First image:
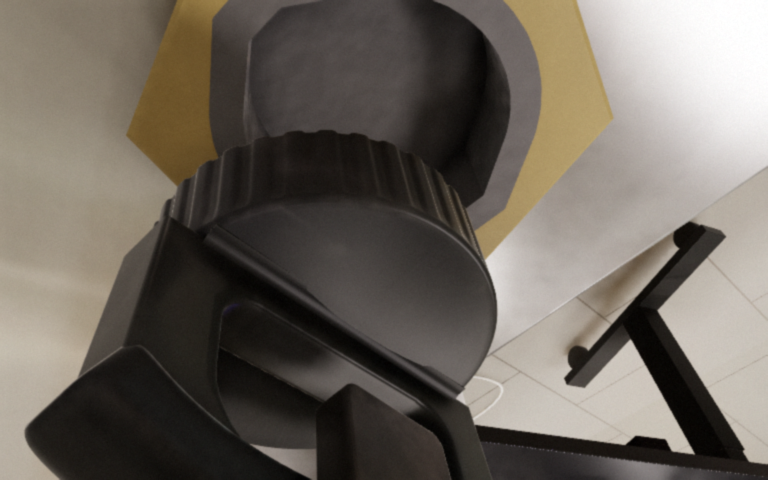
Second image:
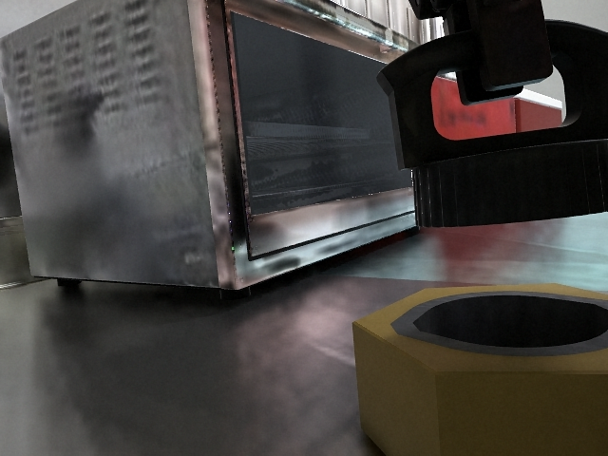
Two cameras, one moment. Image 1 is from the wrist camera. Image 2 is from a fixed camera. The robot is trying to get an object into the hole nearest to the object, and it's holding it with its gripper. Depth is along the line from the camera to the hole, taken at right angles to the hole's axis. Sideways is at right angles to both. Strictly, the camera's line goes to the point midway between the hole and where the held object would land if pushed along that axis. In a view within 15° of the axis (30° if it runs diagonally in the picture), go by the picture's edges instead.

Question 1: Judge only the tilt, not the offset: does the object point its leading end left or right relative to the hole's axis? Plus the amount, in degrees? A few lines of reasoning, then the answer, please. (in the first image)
Leading end at [317, 270]
30 mm back along its center line: [324, 378]
If it were straight, that would be at [321, 385]
The difference has a component of 4.2 px right
At about 5.62 px/mm, that's 4.2 / 5.62 = 0.7 mm
Its back end leans asin(0.7 / 30) = 1° that way, so its leading end points left
Answer: 1 degree left

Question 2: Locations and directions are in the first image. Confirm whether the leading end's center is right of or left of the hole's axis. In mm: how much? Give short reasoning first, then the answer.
Leading end at [317, 270], hole at [380, 127]
Gap along the axis ≈ 43.7 mm
Pushed straight in, it lands at [313, 160]
Its miss has a component of 70.1 px left
Scale that way ≈ 3.71 px/mm
Offset = 70.1 / 3.71 = 18.9 mm
Answer: 18.9 mm left

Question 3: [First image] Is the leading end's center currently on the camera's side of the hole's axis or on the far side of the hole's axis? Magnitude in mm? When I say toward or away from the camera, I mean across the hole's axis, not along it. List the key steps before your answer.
The first image: leading end at [317, 270], hole at [380, 127]
The second image: leading end at [512, 216], hole at [509, 317]
Let g be the gap along the axis, d the offset away from the first image's camera, and s the offset to the right in the first image
s ≈ -18.9 mm
In the first image it looks 27.1 mm out along the axis: 0.51 g + 0.86 d + 0.1 s = 27.1
In the second image it looks 35.9 mm out along the axis: 0.96 g - 0.08 d + 0.28 s = 35.9
Solving: g = 43.6 mm, d = 7.9 mm
Answer: 7.9 mm to the far side

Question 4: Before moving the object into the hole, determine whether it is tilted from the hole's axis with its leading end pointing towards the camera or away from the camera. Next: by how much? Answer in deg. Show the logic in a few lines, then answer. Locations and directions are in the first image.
If it were straight, the object would be seen about 43° from end-on
It's seen about 40° from end-on
Its back end leans 43 - 40 = 3° towards the camera, so its leading end points away from the camera
Answer: 3 degrees away
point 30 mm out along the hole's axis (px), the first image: [393, 194]
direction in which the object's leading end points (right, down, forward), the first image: [-0.13, -0.60, 0.79]
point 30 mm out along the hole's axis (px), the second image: [506, 245]
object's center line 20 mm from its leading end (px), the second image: [506, 161]
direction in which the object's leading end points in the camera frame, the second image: [0.12, 0.99, 0.04]
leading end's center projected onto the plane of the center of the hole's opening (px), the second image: [518, 333]
